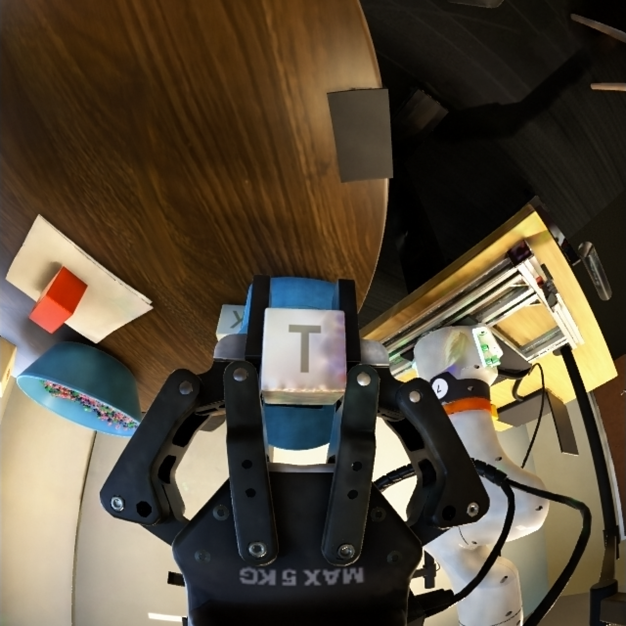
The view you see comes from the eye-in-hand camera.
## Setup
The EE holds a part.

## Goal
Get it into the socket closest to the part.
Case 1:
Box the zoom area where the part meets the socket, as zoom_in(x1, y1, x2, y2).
zoom_in(240, 330, 390, 480)
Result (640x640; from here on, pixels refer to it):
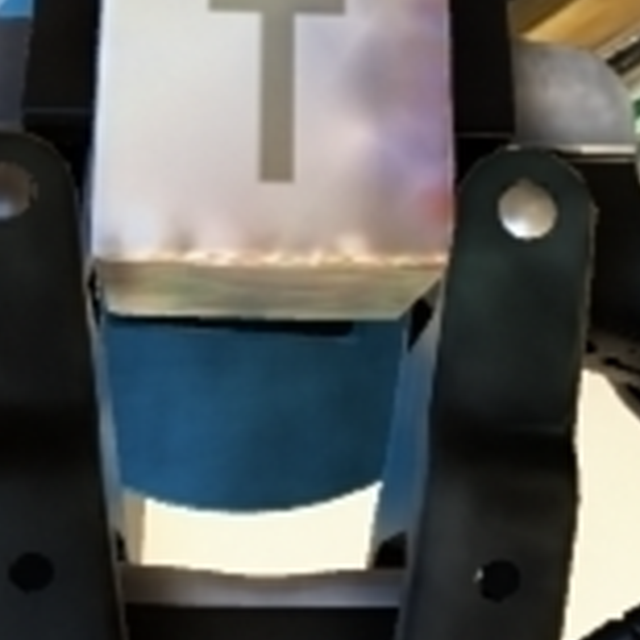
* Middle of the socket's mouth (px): (243, 200)
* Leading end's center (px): (255, 170)
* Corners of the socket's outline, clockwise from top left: (124, 56), (382, 76), (366, 344), (102, 325)
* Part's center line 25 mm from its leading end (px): (269, 98)
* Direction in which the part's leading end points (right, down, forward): [-0.08, 0.41, 0.91]
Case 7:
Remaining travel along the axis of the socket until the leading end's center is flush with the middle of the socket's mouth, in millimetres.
Can't tell exactly from nearly end-on: probably 11 to 28 mm. A look from the side would help.
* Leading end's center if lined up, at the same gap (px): (250, 191)
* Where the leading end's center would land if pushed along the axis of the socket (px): (248, 182)
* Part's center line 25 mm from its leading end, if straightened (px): (267, 150)
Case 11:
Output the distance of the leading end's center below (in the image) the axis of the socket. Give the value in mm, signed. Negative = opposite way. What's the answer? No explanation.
-2.2
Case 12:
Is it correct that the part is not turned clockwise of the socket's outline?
Yes
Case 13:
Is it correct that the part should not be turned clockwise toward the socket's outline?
No
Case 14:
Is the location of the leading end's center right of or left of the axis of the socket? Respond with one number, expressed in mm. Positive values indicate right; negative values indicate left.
0.6
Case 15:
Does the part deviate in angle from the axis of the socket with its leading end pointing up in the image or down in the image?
Down
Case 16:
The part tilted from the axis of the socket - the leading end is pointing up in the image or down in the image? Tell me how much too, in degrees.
Down, 10 deg
